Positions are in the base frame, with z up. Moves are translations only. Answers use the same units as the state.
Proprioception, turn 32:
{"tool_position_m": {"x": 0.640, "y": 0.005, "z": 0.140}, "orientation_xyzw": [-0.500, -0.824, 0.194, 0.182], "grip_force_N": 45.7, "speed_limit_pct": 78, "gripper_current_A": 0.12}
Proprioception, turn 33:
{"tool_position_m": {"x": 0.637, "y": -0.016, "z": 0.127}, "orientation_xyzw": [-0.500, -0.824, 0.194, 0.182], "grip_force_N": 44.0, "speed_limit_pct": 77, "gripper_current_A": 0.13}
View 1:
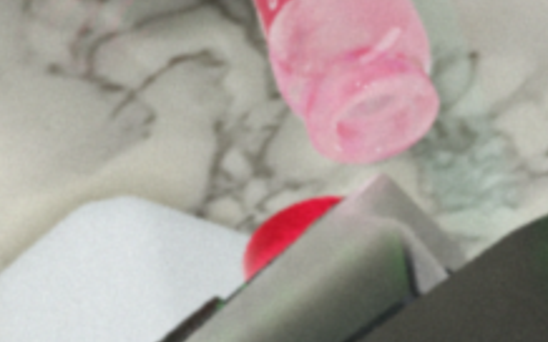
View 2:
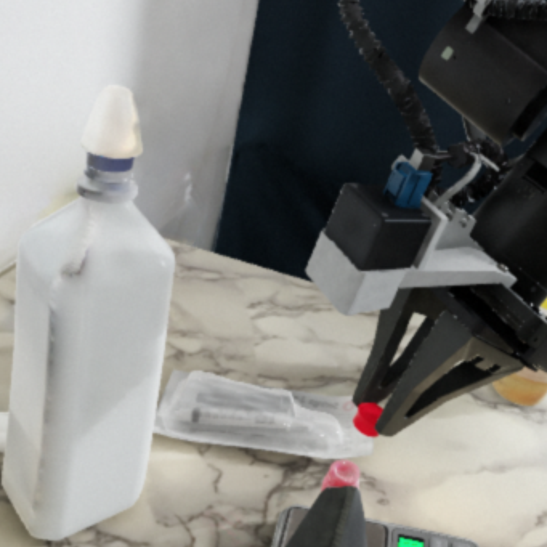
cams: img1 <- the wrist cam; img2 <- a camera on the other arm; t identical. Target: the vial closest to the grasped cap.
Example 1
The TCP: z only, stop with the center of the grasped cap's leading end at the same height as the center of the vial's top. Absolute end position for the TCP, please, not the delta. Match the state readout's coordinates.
{"x": 0.637, "y": -0.016, "z": 0.108}
